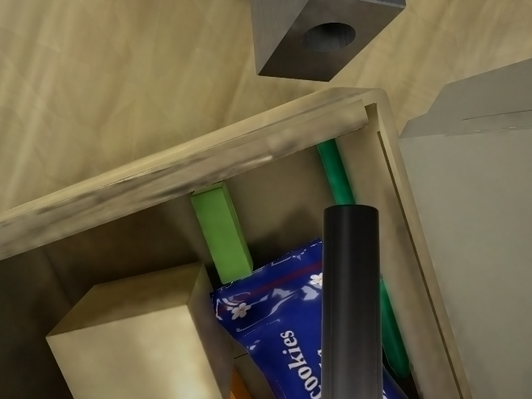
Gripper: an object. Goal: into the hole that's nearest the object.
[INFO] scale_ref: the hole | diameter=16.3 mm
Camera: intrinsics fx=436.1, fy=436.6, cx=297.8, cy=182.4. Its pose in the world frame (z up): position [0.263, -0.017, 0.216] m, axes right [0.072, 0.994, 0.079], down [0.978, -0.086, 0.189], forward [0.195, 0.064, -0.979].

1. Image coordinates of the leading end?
[350, 209]

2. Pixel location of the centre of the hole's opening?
[328, 38]

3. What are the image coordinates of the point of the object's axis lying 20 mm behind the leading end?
[351, 285]

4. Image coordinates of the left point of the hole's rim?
[301, 42]

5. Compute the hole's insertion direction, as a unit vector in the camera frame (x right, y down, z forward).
[-0.10, -0.97, 0.20]

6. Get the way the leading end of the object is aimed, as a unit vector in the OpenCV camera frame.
[0.03, -0.96, 0.26]

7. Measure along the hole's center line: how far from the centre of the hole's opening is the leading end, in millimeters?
52.2 mm

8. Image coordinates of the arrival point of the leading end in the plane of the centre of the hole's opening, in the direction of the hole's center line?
[329, 34]

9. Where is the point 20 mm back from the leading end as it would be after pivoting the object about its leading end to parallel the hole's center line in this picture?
[360, 285]

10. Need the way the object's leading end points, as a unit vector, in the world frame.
[-0.89, 0.13, -0.44]

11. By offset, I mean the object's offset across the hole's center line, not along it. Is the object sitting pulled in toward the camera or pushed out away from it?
Pulled in toward the camera, 2.0 mm.

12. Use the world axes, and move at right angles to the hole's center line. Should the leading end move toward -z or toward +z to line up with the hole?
-z

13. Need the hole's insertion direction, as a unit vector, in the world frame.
[-0.92, 0.00, -0.39]

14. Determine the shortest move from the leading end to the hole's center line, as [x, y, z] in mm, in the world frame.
[0.8, 0.0, -1.9]

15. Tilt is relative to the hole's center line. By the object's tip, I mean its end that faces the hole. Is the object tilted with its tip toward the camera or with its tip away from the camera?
It's tilted 4° with its tip away from the camera.

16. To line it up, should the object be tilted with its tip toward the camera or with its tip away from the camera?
Tilt it 4° with its tip toward the camera.
